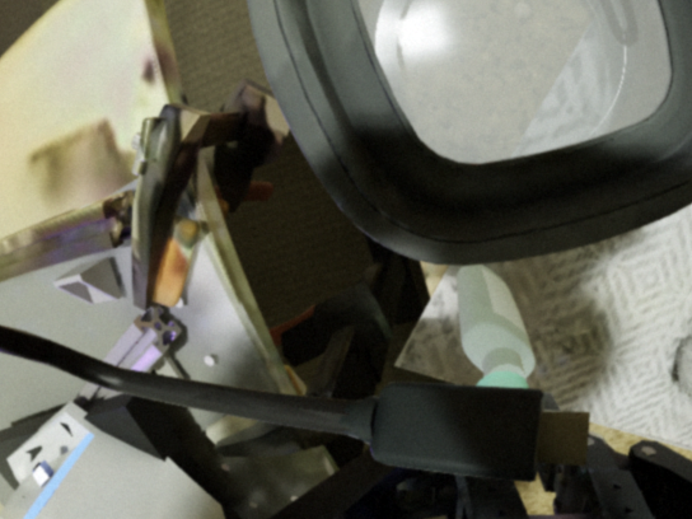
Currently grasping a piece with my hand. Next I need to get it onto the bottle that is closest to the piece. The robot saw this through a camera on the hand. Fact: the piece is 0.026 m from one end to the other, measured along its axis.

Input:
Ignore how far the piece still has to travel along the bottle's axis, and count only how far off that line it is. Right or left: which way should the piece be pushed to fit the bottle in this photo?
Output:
It should be pushed to the right.
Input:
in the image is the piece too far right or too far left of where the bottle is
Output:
too far left
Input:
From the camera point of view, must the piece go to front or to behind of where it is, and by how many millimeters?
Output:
To behind, 2.2 mm
